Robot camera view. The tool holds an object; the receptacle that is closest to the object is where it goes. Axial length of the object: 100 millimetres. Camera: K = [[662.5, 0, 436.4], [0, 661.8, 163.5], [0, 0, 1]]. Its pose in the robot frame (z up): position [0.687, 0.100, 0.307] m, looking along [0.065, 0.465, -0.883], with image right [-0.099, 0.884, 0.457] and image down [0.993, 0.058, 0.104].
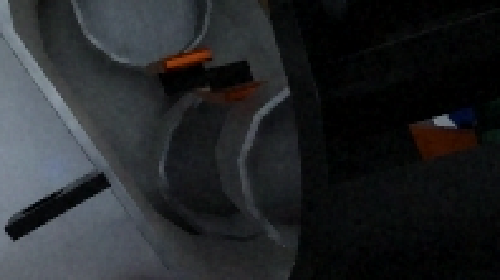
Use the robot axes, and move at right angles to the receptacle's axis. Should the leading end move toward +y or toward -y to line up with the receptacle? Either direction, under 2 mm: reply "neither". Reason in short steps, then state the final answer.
Move to the right ≈ -5.2 mm, along [-0.11, 0.99, 0.00]
Move toward the bottom of the picture ≈ 8.6 mm, along [0.99, 0.11, 0.00]
y: -5.2 × 0.99 + 8.6 × 0.11 = -4.2 mm
Answer: -y
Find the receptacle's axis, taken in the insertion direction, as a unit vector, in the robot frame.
[0.00, 0.00, -1.00]
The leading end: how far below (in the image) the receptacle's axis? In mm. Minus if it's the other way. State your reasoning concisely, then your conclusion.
Leading end at (294, 155), receptacle at (242, 165)
Gap along the axis ≈ 56.0 mm
Pushed straight in, it lands at (255, 142)
Its miss has a component of 22.5 px toward the top of the picture
Scale that way ≈ 2.6 px/mm
Offset = 22.5 / 2.6 = 8.7 mm
Answer: -8.7
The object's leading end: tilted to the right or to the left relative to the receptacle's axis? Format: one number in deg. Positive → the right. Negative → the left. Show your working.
Leading end at (294, 155)
10 mm back along its center line: (303, 158)
If it were straight, that would be at (303, 158)
The difference has a component of 0.3 px to the left
At about 3.33 px/mm, that's 0.3 / 3.33 = 0.1 mm
Its tail end leans asin(0.1 / 10) = 1° that way, so its leading end points to the right
Answer: 1
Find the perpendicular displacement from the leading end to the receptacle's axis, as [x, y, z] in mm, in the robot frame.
[9.1, -4.2, 0.0]
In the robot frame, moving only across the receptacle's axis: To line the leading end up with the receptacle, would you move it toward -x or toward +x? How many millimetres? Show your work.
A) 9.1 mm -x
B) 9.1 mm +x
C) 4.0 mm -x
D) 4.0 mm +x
Move to the right ≈ -5.2 mm, along [-0.11, 0.99, 0.00]
Move toward the bottom of the picture ≈ 8.6 mm, along [0.99, 0.11, 0.00]
x: -5.2 × -0.11 + 8.6 × 0.99 = 9.1 mm
Answer: B
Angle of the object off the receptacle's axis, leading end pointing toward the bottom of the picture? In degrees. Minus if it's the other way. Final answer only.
1
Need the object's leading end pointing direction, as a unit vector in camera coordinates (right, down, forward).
[-0.45, -0.09, 0.89]
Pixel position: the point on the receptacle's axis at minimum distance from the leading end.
(278, 184)
